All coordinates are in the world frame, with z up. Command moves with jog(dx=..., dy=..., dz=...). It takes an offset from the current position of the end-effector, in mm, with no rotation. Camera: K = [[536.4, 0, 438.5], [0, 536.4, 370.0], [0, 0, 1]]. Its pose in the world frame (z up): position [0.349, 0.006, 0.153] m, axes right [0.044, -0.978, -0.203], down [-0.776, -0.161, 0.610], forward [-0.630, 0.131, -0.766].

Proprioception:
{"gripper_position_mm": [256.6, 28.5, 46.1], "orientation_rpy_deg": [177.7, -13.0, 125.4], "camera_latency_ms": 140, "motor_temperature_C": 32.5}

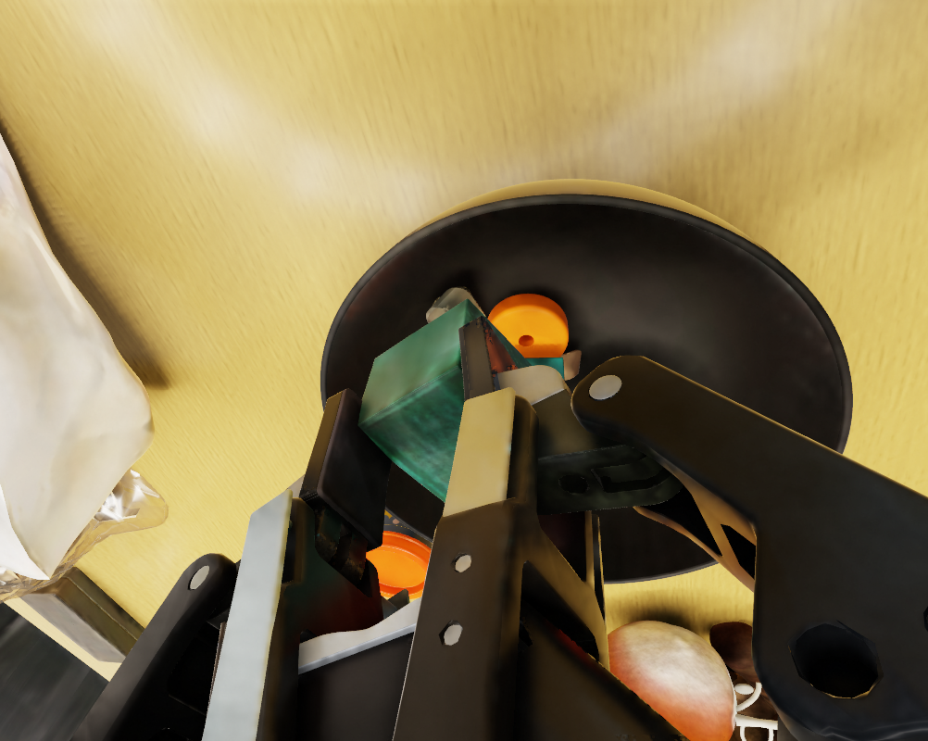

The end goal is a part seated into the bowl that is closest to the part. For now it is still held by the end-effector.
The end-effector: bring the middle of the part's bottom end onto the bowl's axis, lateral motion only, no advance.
jog(dx=-32.7, dy=-33.2, dz=0.0)
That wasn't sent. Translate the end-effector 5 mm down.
jog(dx=0.0, dy=0.0, dz=-5.0)
